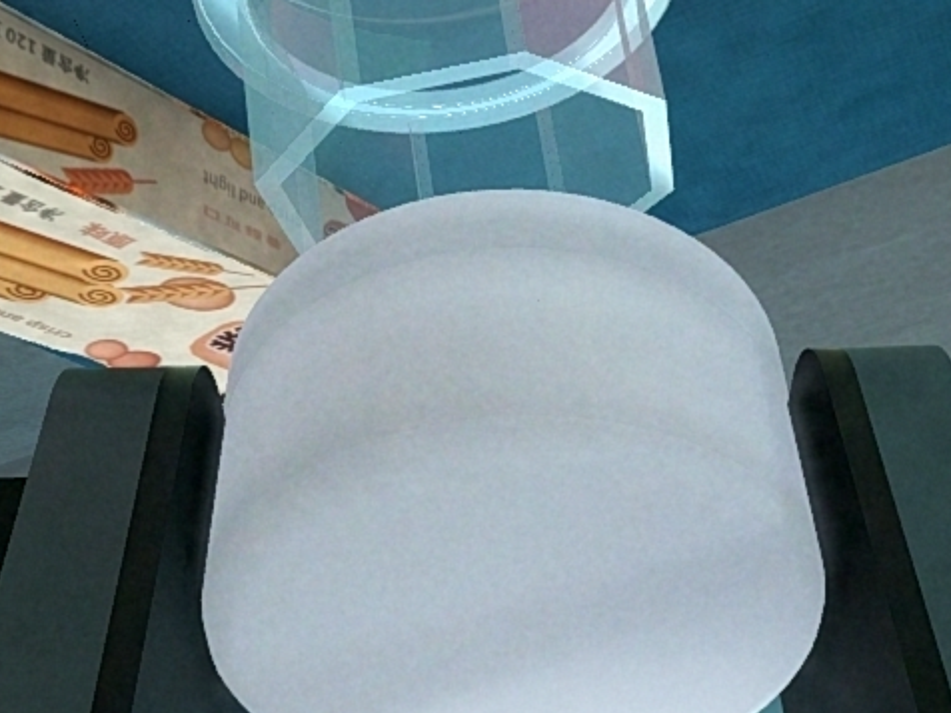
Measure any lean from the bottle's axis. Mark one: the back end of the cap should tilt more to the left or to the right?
right

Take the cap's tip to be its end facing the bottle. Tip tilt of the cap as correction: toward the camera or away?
As correction, the tip should be tilted 21° toward the camera.

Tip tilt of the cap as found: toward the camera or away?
As found, the tip is tilted 21° away from the camera.
